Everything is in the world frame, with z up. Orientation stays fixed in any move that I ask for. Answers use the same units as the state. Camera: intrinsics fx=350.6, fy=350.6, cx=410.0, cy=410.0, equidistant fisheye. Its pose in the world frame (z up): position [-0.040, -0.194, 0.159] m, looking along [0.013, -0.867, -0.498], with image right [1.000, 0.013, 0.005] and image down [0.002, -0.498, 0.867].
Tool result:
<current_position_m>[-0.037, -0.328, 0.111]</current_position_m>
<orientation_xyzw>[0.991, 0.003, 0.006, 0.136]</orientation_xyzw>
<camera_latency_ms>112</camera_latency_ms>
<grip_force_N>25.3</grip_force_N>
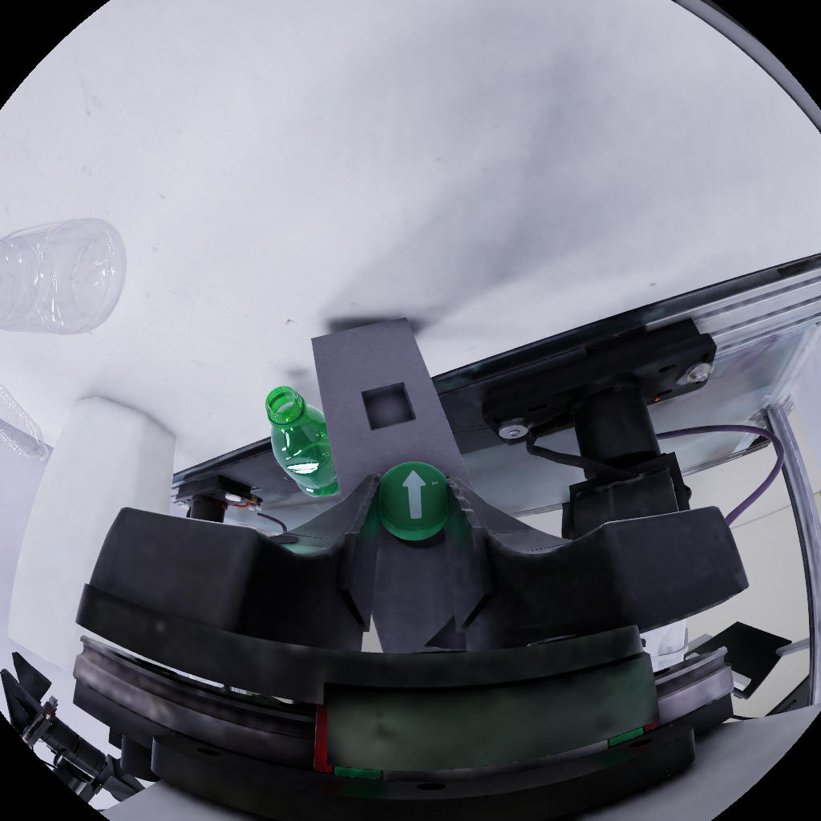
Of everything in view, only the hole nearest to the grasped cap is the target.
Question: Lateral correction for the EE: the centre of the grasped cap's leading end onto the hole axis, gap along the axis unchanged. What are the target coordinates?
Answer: [-0.033, -0.328, 0.110]

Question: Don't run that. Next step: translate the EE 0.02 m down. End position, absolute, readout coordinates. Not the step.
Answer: [-0.037, -0.328, 0.091]
